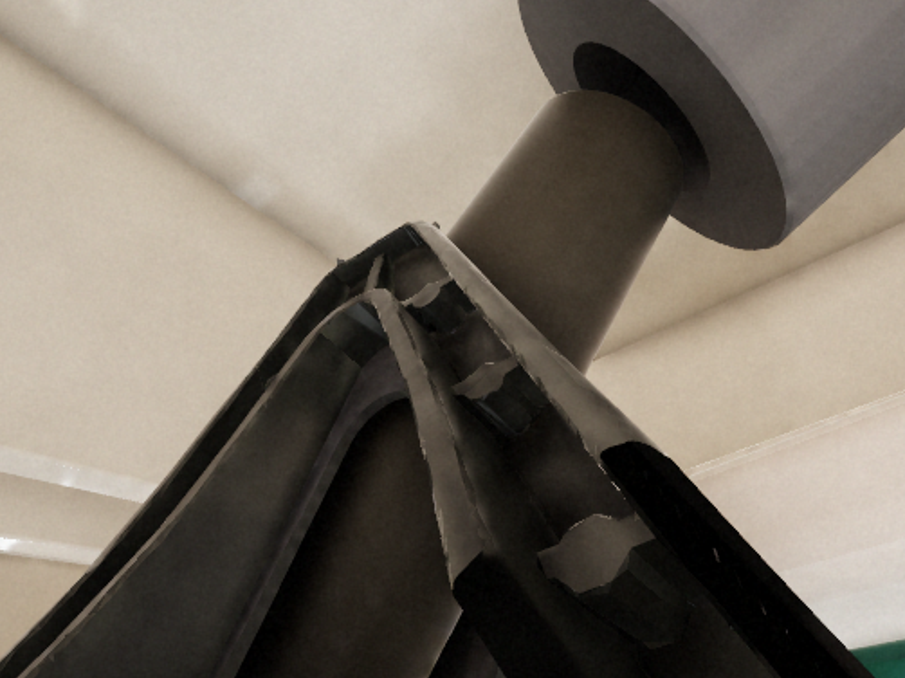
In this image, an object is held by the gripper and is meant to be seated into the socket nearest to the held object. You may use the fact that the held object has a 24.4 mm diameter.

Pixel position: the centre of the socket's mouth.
[637, 122]
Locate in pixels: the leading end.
[605, 159]
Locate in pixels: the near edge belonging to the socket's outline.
[667, 93]
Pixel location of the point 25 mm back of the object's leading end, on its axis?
[524, 287]
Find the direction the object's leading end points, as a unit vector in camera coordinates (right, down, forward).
[0.49, -0.78, 0.40]
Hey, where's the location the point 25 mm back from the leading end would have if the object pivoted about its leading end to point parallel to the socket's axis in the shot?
[484, 273]
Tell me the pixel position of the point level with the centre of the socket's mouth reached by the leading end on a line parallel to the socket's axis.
[635, 130]
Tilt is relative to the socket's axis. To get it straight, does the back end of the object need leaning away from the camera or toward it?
Away from the camera
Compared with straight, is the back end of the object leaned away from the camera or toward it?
Toward the camera
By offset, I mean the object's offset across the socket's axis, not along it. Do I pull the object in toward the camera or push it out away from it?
Pull it in toward the camera, 2.8 mm.
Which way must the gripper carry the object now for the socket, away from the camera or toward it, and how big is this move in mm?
Toward the camera, 2.8 mm.
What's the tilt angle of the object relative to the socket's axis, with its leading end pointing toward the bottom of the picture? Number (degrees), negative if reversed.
-11
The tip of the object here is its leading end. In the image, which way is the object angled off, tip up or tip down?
Tip up
